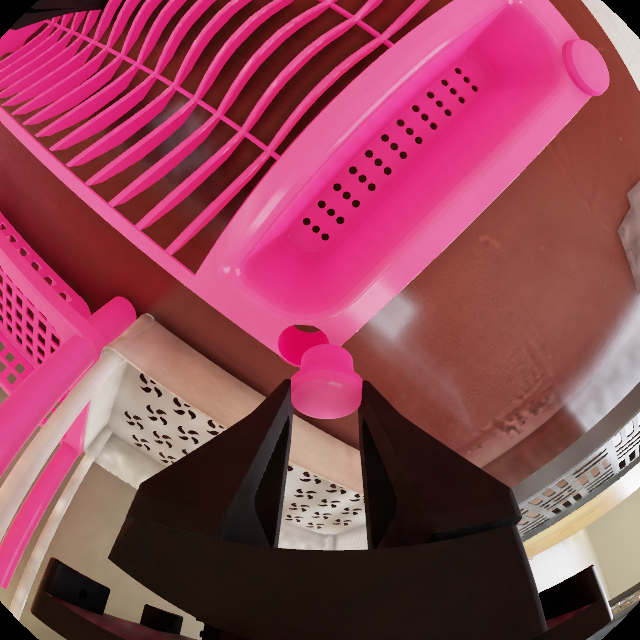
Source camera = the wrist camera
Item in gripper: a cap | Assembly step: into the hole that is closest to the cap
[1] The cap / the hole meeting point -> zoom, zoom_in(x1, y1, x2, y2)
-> zoom_in(240, 260, 430, 450)
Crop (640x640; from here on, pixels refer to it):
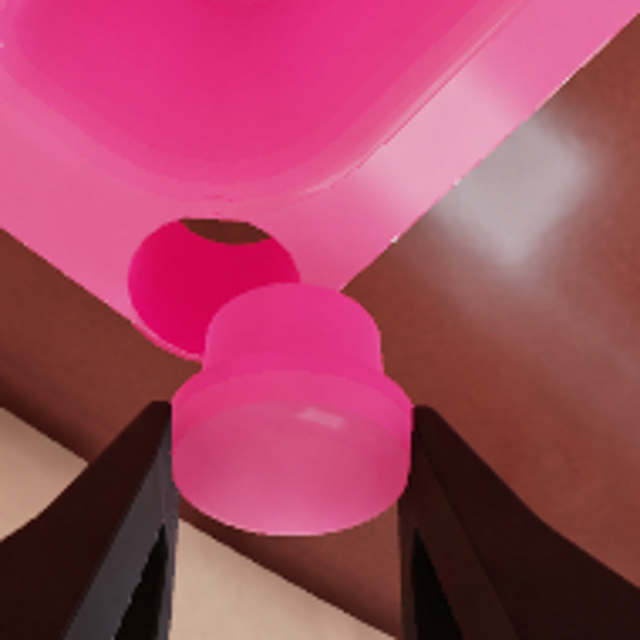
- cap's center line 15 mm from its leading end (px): (291, 439)
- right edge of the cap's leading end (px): (378, 351)
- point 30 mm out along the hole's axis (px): (189, 436)
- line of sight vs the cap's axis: 47.9°
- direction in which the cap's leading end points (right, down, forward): [0.03, -0.64, 0.77]
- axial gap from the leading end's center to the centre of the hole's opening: 11.6 mm
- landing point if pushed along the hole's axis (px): (295, 294)

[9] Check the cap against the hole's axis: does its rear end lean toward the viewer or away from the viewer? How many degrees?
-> 10.9° away

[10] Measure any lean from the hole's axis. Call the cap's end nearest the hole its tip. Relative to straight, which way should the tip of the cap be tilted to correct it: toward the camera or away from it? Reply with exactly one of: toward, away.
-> away

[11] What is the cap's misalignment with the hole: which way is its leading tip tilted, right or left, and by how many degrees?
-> Left, 1.9 degrees

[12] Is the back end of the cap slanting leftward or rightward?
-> It slants rightward.
